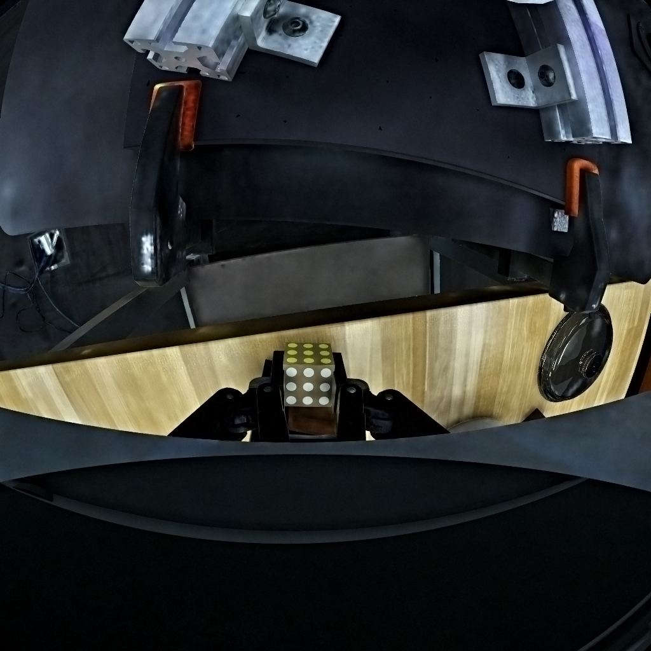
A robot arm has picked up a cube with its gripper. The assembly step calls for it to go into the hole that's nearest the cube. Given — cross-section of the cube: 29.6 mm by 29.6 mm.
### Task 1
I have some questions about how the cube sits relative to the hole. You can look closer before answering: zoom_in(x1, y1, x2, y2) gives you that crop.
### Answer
zoom_in(200, 320, 380, 500)
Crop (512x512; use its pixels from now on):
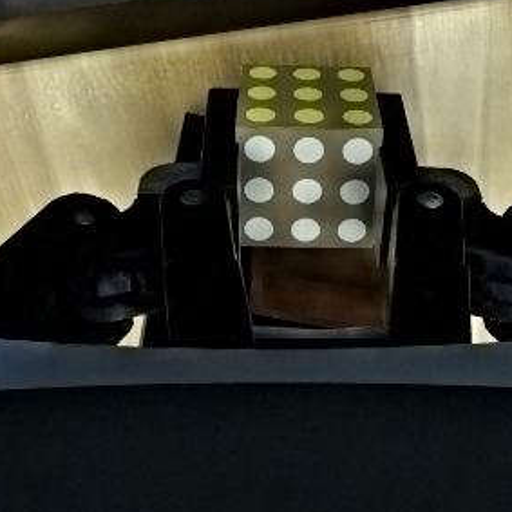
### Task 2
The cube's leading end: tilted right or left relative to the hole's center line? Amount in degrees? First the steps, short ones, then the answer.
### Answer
Leading end at (303, 210)
20 mm back along its center line: (306, 133)
If it were straight, that would be at (326, 136)
The difference has a component of 20.4 px left
At about 4.63 px/mm, that's 20.4 / 4.63 = 4.4 mm
Its rear end leans asin(4.4 / 20) = 13° that way, so its leading end points right
=> 13° right
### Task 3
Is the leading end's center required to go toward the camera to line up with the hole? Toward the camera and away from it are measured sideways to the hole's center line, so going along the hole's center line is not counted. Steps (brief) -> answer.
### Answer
Leading end at (303, 210), hole at (336, 271)
Gap along the axis ≈ 10.5 mm
Pushed straight in, it lands at (292, 245)
Its miss has a component of 10.3 px away from the camera
Scale that way ≈ 2.55 px/mm
Offset = 10.3 / 2.55 = 4.0 mm
=> Yes
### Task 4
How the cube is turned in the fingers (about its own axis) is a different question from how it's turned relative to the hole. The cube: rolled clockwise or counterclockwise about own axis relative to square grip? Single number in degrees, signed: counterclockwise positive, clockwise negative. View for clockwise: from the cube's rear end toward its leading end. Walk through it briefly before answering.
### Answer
Across its leading end, its midline runs from (237, 208) to (368, 211)
Square in the fingers, that would run from (237, 208) to (368, 210)
So it's rolled about 0°
=> 0
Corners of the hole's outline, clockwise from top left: (264, 213), (400, 239), (417, 333), (261, 307)
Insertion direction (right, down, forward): [-0.28, 0.89, 0.36]
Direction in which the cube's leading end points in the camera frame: [-0.06, 0.93, 0.37]
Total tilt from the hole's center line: 13°
